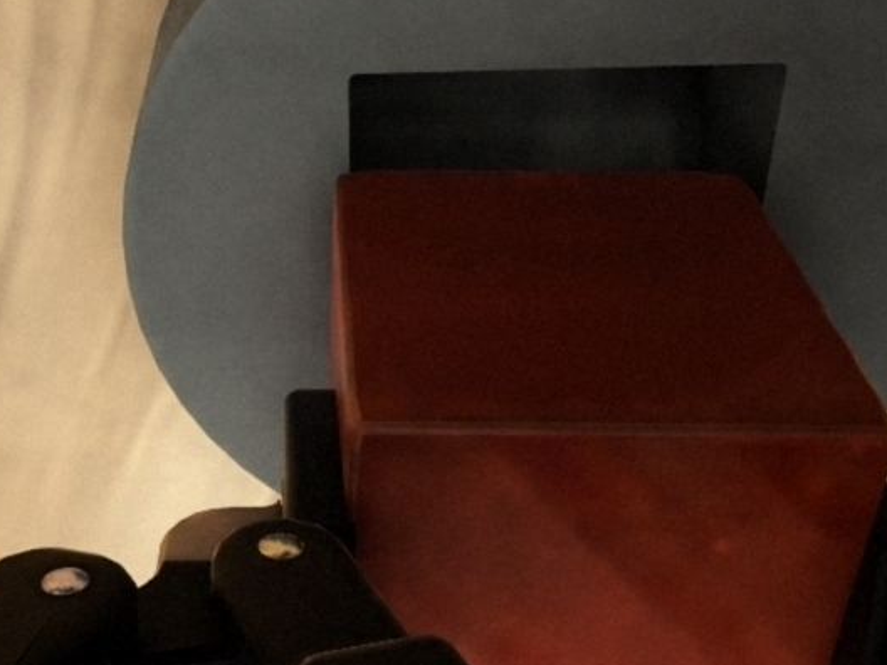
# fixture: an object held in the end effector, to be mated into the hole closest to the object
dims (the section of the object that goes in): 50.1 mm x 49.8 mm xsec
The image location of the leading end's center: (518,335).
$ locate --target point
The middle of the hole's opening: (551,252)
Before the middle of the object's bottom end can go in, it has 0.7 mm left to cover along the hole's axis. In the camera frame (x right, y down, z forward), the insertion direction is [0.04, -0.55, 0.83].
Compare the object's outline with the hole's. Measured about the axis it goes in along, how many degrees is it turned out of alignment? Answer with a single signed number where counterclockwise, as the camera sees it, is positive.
-2 degrees

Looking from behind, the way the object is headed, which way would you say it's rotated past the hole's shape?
Clockwise.

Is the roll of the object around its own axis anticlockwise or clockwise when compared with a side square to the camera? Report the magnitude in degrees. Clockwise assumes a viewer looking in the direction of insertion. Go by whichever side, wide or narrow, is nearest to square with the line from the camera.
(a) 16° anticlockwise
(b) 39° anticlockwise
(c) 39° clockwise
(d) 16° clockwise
d

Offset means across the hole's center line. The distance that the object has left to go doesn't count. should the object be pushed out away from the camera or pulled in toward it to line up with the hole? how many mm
pulled in toward the camera, 11 mm

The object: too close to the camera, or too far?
Too far

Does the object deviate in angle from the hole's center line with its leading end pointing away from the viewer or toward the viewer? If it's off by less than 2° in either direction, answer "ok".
ok

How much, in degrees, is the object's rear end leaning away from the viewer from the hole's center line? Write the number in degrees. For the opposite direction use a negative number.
-1

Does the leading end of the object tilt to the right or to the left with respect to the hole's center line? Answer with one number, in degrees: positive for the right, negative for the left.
-1
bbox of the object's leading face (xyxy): [326, 167, 743, 482]
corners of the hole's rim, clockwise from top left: (348,74), (790,61), (725,407), (351,412)
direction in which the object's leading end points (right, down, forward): [0.03, -0.53, 0.85]
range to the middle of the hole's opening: 17.5 cm
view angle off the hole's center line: 34°
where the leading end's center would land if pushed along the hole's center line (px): (517,332)
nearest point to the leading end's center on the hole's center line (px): (551,255)
